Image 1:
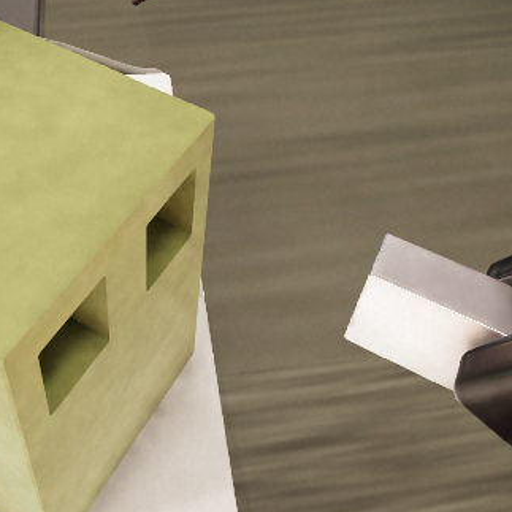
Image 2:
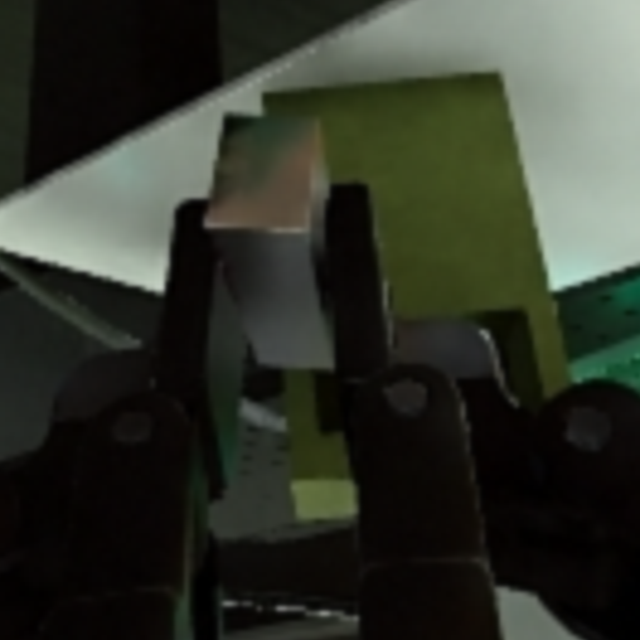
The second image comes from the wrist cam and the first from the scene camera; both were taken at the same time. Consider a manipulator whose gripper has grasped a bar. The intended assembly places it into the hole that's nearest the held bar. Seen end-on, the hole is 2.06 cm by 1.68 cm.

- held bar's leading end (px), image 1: (364, 284)
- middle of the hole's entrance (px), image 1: (171, 230)
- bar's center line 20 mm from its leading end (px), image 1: (474, 335)
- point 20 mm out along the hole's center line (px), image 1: (266, 279)
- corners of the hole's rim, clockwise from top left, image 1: (196, 165), (191, 234), (146, 293), (146, 225)
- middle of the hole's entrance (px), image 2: (355, 376)
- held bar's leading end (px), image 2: (301, 319)
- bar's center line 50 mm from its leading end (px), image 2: (269, 198)
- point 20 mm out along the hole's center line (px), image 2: (357, 348)
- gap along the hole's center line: 35.1 mm
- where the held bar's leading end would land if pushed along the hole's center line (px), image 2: (305, 372)
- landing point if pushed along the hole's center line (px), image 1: (197, 203)
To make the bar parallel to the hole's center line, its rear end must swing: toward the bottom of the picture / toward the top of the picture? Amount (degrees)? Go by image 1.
down, 2 deg
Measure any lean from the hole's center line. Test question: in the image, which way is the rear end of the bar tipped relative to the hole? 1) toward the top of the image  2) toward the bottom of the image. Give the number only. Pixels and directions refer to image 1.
1
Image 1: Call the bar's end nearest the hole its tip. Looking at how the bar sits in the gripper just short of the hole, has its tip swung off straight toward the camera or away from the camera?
Its tip has swung 3° toward the camera.
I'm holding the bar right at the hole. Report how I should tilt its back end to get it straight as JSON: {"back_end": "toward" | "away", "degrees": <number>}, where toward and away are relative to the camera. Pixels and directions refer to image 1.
{"back_end": "toward", "degrees": 3}
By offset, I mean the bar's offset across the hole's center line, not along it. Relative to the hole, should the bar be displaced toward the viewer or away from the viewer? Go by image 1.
Toward the viewer
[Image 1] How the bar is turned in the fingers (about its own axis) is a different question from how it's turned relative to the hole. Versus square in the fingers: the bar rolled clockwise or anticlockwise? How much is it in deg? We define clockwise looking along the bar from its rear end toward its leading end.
clockwise, 11 deg
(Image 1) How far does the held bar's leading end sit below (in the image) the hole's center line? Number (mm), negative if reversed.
-7.0
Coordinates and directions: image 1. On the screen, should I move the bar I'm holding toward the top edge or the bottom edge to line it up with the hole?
bottom
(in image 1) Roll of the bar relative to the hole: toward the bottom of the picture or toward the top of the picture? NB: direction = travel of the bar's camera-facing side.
up
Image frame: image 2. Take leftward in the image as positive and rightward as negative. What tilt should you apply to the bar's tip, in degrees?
3°
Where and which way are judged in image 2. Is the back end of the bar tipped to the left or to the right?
left
